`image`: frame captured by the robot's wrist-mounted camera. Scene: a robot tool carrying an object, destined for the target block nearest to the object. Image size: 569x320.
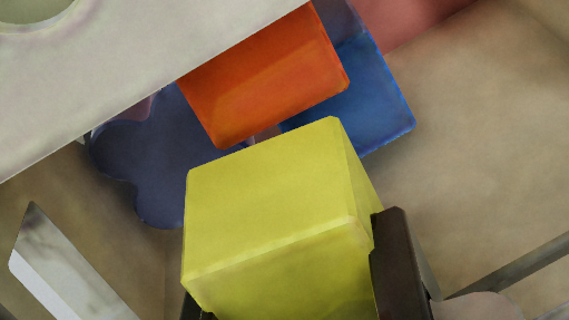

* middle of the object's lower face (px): [292, 196]
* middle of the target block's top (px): [340, 110]
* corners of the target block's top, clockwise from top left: [254, 91], [368, 27], [420, 128], [314, 185]
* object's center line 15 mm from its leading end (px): [297, 251]
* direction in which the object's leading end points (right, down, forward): [-0.11, -0.62, 0.77]
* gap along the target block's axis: 0.0361 m
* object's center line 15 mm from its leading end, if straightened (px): [302, 239]
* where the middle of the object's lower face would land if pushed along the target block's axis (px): [272, 116]
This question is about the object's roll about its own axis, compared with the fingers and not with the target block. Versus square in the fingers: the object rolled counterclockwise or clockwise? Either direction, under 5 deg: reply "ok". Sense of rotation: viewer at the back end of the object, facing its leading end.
ok
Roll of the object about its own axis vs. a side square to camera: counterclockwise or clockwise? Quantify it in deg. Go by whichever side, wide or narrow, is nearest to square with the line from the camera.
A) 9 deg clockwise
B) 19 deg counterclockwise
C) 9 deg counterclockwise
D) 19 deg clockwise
B
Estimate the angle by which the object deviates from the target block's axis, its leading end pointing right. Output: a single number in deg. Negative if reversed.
6
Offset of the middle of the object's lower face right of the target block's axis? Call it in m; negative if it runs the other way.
-0.0154
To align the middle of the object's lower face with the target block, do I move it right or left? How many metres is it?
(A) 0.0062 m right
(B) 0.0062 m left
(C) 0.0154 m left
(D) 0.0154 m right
D
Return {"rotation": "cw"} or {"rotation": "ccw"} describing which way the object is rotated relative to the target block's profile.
{"rotation": "cw"}
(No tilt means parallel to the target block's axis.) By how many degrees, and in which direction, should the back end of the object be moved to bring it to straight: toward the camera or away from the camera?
9°, toward the camera
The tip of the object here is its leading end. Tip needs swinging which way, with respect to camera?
Away from the camera.
